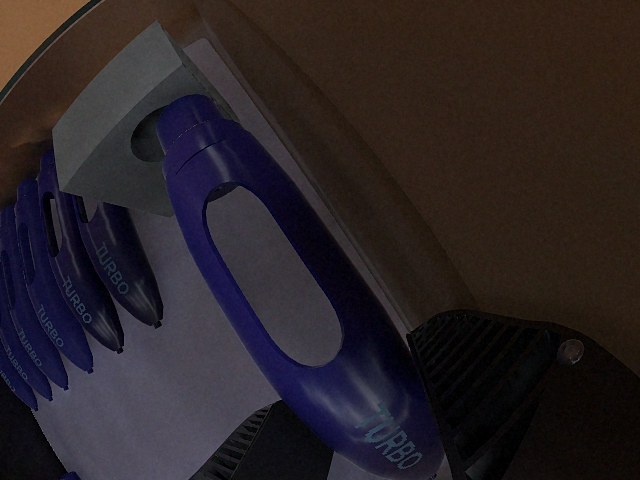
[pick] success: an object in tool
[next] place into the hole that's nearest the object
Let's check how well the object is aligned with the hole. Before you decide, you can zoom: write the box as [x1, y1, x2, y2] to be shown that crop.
[30, 0, 420, 390]
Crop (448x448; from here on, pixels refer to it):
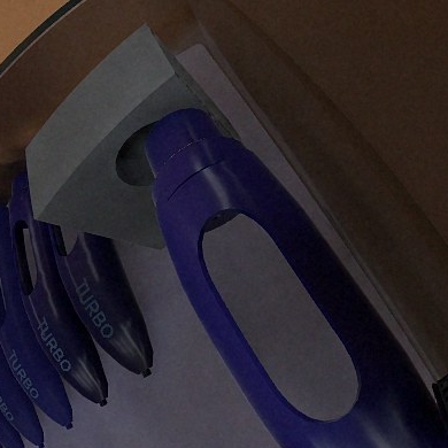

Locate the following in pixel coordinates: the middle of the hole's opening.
x=157, y=154

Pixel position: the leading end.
x=178, y=136

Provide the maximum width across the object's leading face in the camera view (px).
75

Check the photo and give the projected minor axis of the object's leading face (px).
49

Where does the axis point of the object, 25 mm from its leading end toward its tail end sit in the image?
x=208, y=190

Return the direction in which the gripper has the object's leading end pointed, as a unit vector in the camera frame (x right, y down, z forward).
[-0.56, -0.81, 0.15]

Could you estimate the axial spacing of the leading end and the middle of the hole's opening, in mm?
2.7

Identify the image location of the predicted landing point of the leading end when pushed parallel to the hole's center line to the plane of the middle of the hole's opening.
x=176, y=131

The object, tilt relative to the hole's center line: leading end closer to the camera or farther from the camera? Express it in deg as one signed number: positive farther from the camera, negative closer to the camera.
1

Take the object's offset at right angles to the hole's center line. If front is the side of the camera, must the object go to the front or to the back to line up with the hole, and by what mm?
To the back, 5.8 mm.

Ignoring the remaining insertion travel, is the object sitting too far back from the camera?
No.

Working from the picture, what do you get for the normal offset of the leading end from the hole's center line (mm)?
10.8
